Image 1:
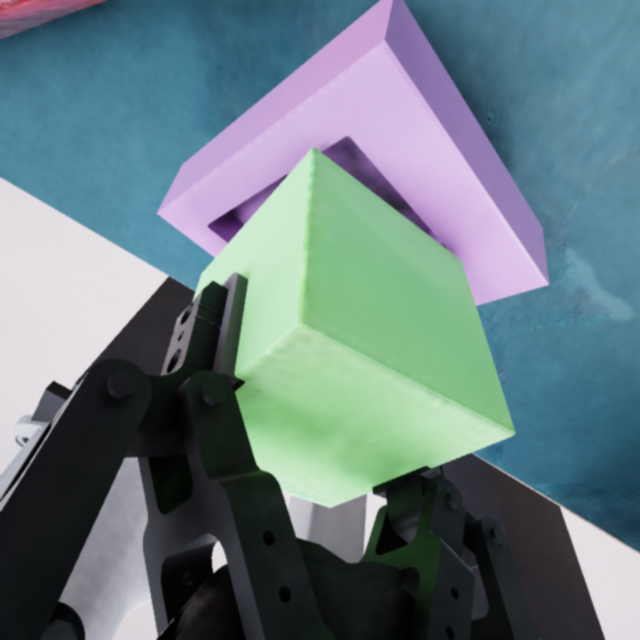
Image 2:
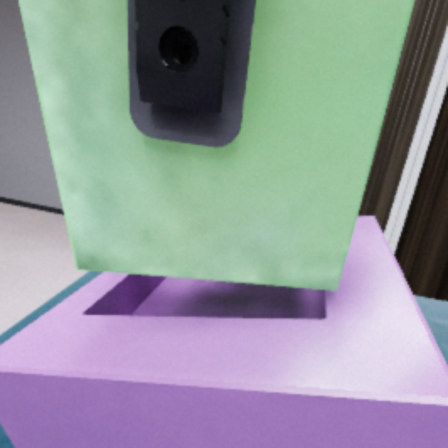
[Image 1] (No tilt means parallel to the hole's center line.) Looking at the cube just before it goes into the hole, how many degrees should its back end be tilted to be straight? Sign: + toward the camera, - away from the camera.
-9°
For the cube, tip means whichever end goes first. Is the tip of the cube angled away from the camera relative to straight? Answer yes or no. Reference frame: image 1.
yes
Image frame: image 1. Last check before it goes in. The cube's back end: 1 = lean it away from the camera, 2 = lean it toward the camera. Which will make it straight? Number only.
1
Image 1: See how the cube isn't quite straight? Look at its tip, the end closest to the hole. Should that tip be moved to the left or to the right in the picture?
Right
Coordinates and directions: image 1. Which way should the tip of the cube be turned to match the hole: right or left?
Right
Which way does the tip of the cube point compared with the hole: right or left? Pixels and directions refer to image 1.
Left
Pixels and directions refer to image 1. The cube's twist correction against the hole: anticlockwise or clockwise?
The twist correction is clockwise.
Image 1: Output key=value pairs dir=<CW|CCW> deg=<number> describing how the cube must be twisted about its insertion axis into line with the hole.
dir=CW deg=10
